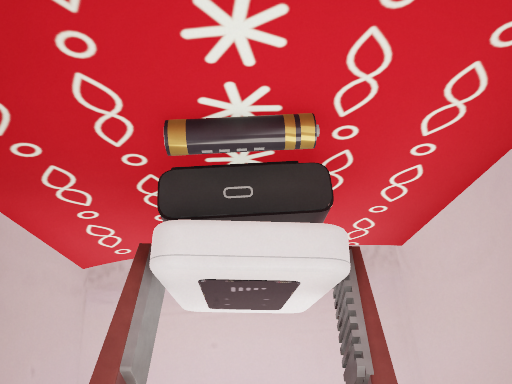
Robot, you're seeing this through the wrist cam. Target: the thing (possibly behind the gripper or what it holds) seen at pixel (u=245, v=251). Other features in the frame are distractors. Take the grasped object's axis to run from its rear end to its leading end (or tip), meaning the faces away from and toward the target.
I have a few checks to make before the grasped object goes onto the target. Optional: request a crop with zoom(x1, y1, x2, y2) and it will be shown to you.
zoom(100, 104, 380, 384)
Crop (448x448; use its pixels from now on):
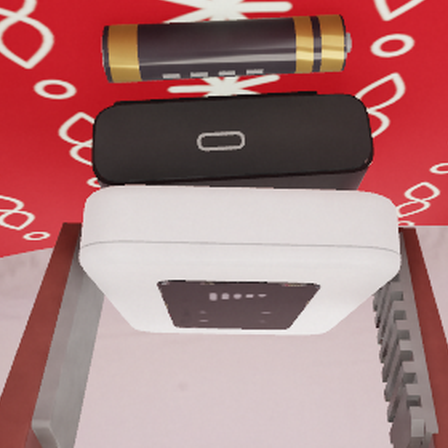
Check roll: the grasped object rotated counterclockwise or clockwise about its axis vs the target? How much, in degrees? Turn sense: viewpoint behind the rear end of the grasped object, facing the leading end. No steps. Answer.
Clockwise, 1°
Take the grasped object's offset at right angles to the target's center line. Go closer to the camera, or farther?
Farther.
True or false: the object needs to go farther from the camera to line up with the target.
True
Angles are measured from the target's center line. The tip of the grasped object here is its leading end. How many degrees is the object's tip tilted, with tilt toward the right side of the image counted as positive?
4°
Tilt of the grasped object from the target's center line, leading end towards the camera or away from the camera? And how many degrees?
Towards, 1°
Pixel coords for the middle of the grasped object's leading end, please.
(236, 249)
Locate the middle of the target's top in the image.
(232, 235)
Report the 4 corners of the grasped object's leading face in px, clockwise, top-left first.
(77, 180), (406, 188), (325, 289), (136, 285)
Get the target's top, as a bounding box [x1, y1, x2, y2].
[98, 172, 366, 277]
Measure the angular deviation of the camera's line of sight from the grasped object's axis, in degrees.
76°
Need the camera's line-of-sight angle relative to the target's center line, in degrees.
74°
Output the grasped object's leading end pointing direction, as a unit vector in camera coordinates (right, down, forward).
[0.01, -0.92, 0.39]
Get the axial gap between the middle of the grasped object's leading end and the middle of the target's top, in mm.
4.6 mm
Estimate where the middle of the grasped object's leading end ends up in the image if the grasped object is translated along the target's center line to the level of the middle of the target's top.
(235, 231)
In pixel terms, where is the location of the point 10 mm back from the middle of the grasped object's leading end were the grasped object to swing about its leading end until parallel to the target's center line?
(238, 291)
